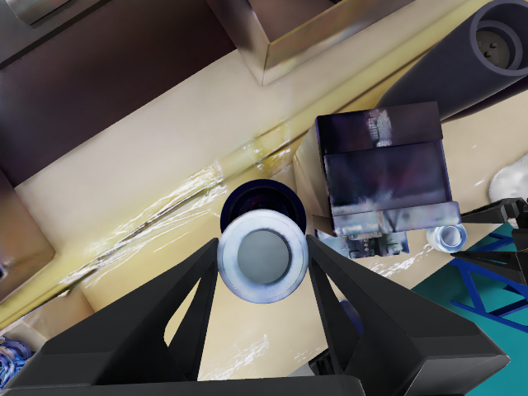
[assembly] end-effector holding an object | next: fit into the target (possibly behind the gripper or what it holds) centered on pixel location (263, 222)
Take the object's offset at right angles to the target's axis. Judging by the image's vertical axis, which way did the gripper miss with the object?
Down
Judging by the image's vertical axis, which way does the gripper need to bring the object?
Up
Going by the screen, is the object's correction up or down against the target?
The correction is up on the screen.
